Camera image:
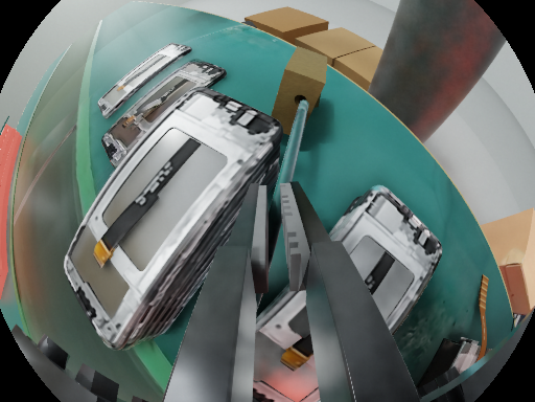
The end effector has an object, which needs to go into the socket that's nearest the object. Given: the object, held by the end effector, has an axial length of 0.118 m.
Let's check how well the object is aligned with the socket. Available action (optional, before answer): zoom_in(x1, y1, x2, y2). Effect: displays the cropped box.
zoom_in(240, 60, 350, 170)
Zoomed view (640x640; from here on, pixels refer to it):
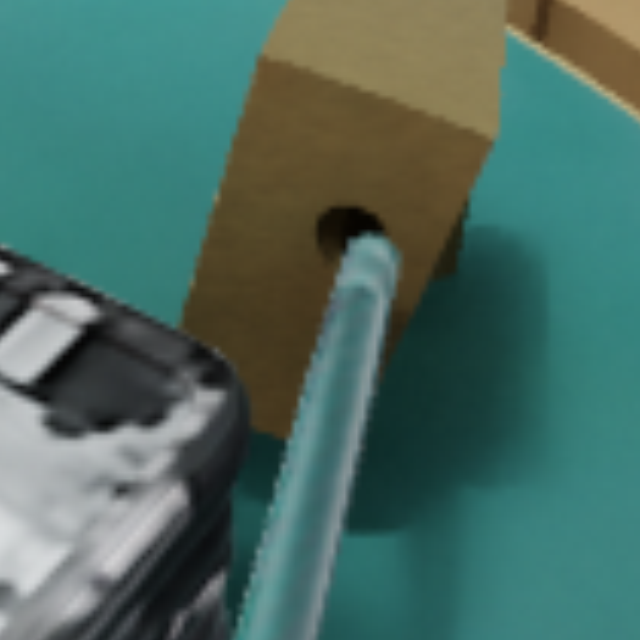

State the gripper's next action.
Swing the object's tail end 6.3 deg toward the viewer, pivoting on its leading end. Shift the object 2.6 mm to the left and 1.7 mm away from the viewer. Then push it straight in.
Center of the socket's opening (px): [352, 241]
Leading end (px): [375, 255]
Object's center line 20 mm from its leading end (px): [343, 387]
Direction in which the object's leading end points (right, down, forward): [0.26, -0.89, 0.37]
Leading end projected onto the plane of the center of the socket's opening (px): [380, 235]
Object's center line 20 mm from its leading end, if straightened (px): [347, 369]
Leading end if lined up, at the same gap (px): [346, 262]
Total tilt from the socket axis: 6.3 deg
